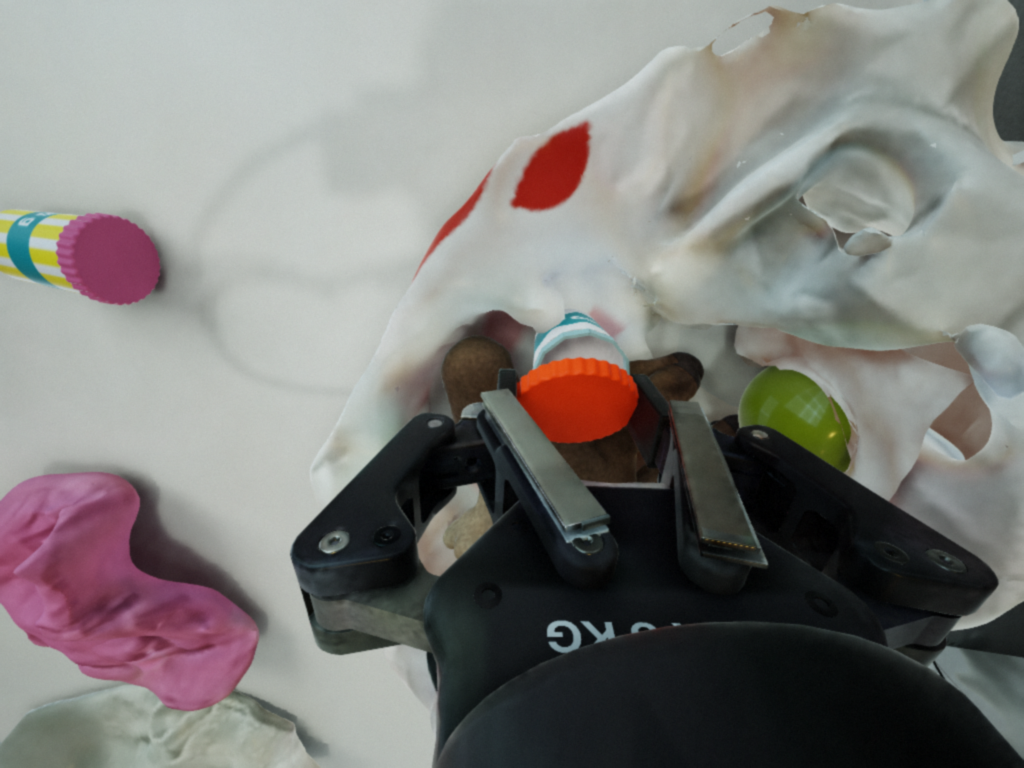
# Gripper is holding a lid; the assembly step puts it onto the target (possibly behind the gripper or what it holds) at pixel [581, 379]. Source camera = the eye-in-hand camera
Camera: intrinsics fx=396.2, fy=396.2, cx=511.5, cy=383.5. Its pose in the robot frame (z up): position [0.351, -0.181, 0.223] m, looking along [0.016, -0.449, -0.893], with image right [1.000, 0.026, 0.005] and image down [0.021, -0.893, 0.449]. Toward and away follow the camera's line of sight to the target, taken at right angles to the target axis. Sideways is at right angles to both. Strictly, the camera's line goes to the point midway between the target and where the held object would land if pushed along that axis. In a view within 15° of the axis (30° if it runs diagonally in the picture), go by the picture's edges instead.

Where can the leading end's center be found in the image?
[572, 397]

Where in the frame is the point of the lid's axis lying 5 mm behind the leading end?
[573, 407]

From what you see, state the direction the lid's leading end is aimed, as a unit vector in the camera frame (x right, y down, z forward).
[0.01, -0.79, 0.61]

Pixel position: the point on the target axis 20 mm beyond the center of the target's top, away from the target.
[589, 399]

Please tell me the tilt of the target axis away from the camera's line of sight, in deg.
28

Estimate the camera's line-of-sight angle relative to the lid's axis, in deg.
55

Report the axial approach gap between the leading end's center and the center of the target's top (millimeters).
20.4

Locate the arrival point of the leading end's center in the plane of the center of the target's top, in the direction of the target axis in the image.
[566, 376]

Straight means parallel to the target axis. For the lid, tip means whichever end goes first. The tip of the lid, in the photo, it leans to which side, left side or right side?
right

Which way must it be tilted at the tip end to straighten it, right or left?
left

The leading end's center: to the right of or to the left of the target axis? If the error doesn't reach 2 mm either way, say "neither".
Left

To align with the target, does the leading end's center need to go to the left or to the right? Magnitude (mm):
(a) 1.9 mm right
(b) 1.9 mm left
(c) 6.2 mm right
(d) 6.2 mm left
c

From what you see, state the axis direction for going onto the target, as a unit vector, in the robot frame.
[0.00, 0.00, -1.00]

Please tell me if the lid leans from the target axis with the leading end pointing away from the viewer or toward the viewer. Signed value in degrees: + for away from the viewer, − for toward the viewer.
-24

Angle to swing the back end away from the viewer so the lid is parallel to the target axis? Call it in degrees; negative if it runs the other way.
-24

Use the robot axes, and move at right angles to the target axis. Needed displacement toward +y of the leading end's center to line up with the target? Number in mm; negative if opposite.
-1.2

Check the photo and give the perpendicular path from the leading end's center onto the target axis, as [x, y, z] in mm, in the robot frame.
[7.1, -1.2, 0.0]

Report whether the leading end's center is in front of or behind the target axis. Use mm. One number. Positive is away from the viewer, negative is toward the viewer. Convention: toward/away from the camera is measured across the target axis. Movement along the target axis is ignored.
-3.8

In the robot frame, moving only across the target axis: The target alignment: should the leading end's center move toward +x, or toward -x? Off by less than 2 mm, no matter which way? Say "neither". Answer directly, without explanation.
+x

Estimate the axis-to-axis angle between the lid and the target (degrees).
26
